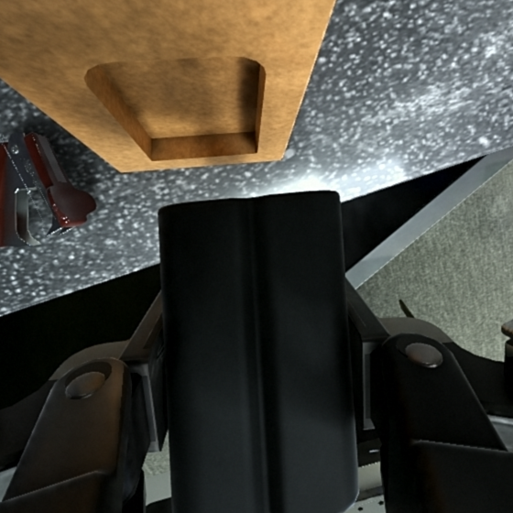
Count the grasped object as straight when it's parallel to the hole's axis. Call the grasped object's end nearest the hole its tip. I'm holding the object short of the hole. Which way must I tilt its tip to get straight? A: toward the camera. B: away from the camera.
B

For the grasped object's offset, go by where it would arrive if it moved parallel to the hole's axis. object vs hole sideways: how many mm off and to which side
15.1 mm, right

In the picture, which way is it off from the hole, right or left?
right

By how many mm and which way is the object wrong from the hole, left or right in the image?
15.1 mm right
